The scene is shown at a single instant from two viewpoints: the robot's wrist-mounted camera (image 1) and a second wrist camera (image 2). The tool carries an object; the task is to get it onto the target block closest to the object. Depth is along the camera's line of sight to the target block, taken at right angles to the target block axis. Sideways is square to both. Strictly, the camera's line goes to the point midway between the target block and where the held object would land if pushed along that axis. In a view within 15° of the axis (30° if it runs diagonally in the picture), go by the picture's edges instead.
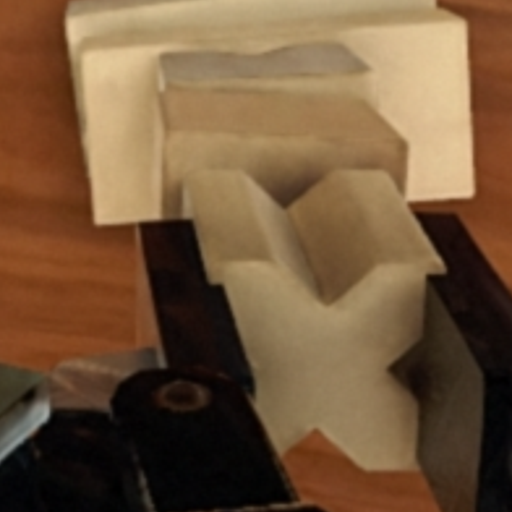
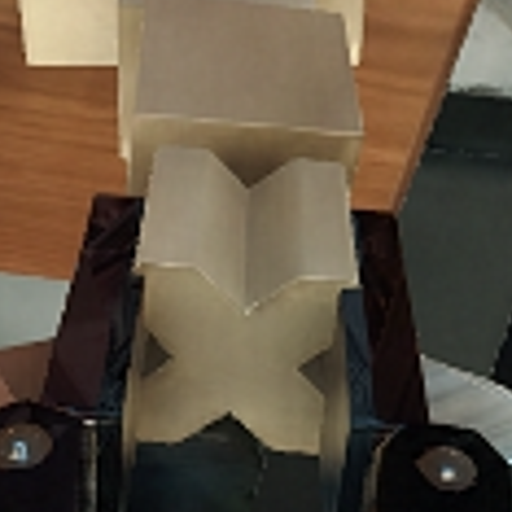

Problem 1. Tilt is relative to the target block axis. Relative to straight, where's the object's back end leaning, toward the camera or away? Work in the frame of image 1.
It's leaning away from the camera.

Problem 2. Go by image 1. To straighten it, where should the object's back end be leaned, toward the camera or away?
It should be leaned toward the camera.

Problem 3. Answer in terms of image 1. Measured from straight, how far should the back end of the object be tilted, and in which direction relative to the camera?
10°, toward the camera

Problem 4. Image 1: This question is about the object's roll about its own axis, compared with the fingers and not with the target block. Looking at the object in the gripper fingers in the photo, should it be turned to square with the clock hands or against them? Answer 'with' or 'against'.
against

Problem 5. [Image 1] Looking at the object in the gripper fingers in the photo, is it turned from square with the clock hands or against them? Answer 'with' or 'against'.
with
